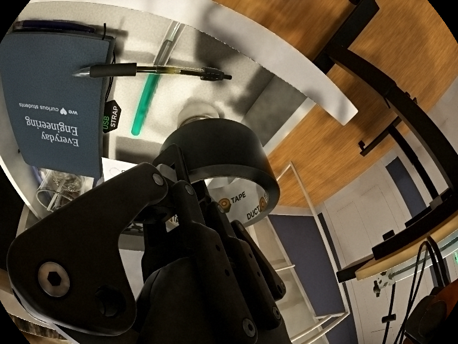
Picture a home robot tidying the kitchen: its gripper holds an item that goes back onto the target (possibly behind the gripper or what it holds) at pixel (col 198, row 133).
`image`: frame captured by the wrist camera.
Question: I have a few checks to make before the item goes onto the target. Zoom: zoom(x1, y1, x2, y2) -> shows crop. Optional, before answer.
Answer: zoom(140, 60, 280, 200)
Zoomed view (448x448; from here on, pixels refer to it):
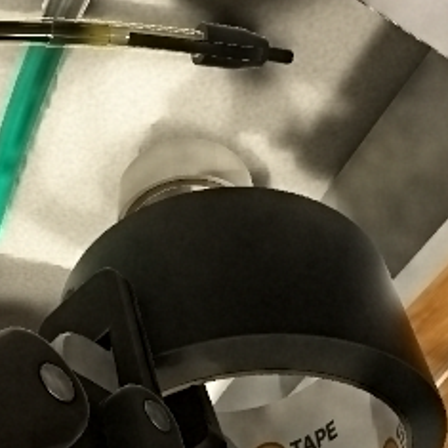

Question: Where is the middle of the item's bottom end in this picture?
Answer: [227, 330]

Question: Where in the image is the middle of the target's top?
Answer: [188, 234]

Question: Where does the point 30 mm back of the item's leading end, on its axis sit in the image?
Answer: [238, 416]

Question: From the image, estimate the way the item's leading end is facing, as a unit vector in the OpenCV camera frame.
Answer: [-0.15, -0.75, 0.64]

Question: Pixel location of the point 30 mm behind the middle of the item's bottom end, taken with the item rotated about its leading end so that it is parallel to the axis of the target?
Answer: [240, 420]

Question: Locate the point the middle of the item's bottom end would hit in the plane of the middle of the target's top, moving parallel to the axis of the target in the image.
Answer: [215, 236]

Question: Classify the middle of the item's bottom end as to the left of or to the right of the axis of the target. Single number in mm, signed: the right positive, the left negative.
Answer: 9

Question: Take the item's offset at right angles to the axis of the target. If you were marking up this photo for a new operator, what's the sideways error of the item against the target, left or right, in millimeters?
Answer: Right, 9 mm

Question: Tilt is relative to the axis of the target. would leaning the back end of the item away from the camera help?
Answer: yes

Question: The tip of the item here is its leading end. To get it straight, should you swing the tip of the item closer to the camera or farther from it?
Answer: closer

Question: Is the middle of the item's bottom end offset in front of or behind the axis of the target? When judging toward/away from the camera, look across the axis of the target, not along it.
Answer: Behind

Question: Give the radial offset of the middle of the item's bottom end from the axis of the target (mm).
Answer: 9 mm
